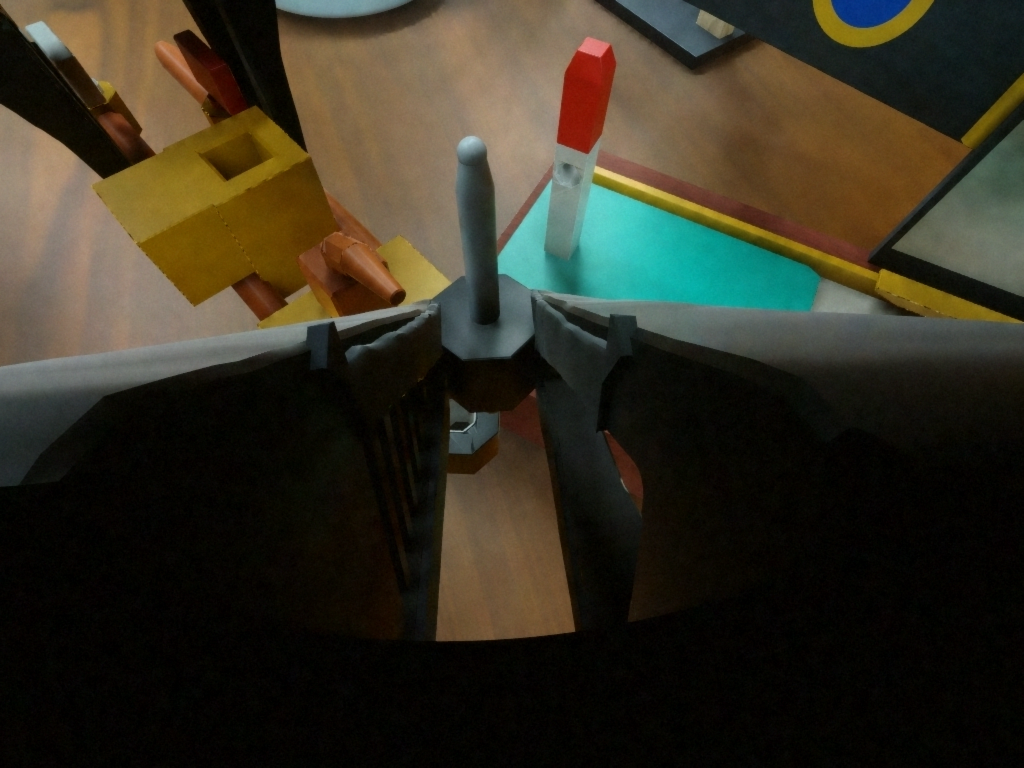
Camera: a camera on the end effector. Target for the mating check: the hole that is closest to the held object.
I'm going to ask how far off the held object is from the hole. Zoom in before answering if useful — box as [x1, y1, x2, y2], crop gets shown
[390, 310, 560, 480]
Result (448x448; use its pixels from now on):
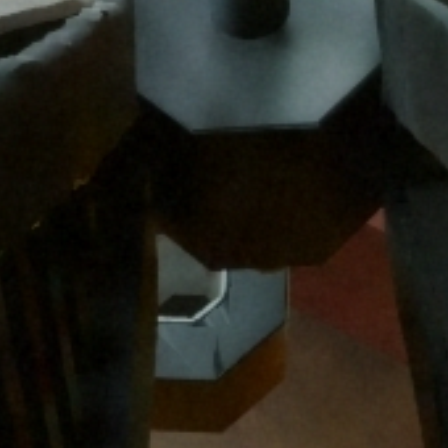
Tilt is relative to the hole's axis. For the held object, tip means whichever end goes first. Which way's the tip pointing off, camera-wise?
Toward the camera.
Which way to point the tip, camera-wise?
Away from the camera.
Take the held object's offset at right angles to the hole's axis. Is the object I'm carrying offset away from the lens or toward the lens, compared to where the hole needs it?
It's offset toward the lens.
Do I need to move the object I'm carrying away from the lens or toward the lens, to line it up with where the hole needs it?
I need to move it away from the lens.
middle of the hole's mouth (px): x=177, y=274
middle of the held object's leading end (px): x=269, y=249
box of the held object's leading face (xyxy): [234, 219, 304, 280]
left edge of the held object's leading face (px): x=234, y=254
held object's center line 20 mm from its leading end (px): x=257, y=103
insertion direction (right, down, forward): [-0.02, 0.44, 0.90]
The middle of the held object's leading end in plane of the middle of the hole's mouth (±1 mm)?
no
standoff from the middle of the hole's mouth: 10.2 mm
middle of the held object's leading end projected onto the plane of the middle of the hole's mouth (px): x=270, y=295
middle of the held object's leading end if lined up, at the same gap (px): x=168, y=226
